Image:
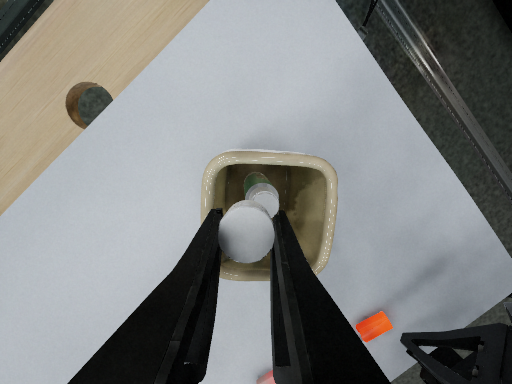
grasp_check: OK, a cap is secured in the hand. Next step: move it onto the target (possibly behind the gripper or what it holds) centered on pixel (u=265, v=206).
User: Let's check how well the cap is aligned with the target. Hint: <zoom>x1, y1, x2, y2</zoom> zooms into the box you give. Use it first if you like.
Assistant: <zoom>210, 180, 310, 280</zoom>
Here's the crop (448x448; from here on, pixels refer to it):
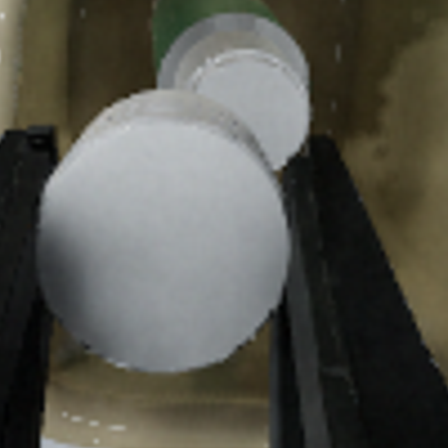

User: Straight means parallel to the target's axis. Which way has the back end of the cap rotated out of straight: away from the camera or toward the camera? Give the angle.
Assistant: Toward the camera, 8.1°

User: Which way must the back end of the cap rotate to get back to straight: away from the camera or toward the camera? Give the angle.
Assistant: Away from the camera, 8.1°

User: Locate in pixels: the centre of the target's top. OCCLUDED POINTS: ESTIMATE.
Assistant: (247, 120)

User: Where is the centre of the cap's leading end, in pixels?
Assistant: (168, 191)

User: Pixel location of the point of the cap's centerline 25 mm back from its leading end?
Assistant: (163, 247)

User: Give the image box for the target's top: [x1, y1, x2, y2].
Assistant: [185, 60, 307, 179]

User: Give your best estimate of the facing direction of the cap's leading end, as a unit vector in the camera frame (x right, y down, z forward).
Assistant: [-0.02, -0.07, 1.00]

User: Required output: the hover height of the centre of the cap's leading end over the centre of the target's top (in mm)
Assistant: 20.2 mm

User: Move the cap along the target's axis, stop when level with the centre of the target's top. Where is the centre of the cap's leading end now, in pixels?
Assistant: (164, 142)

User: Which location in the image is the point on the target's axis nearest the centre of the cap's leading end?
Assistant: (265, 165)
